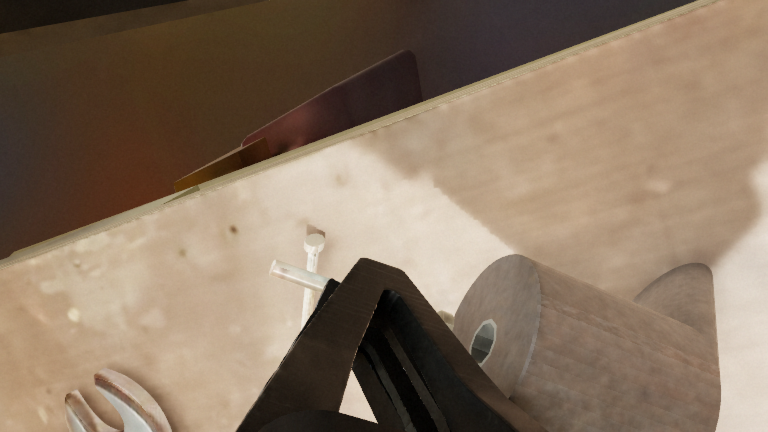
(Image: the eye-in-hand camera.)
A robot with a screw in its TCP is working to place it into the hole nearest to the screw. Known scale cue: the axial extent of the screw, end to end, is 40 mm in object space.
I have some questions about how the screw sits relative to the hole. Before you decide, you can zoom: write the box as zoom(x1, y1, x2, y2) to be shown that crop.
zoom(410, 270, 540, 400)
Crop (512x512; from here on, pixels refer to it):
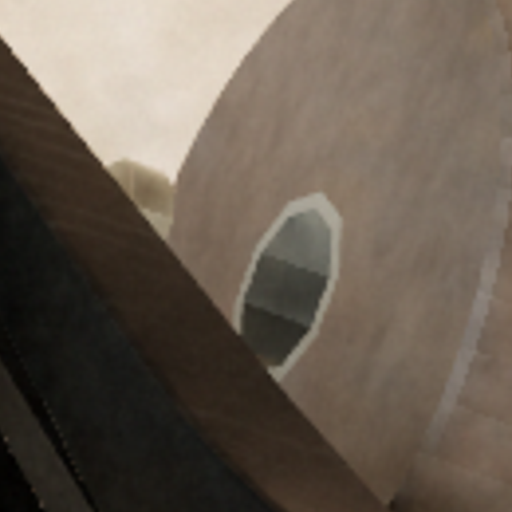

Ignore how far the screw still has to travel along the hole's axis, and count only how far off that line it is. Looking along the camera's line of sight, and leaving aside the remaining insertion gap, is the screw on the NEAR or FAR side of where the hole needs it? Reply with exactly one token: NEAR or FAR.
NEAR

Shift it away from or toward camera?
Away

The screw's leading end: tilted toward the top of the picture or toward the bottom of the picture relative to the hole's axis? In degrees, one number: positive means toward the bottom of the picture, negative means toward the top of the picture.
-2

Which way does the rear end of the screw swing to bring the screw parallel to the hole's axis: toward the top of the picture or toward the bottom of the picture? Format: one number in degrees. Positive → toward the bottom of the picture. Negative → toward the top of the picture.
-2
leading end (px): (149, 230)
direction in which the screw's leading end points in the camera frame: [0.91, 0.35, 0.25]
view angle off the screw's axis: 68 deg
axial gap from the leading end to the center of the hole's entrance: 11.5 mm
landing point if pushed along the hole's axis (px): (328, 298)
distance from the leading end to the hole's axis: 5.7 mm
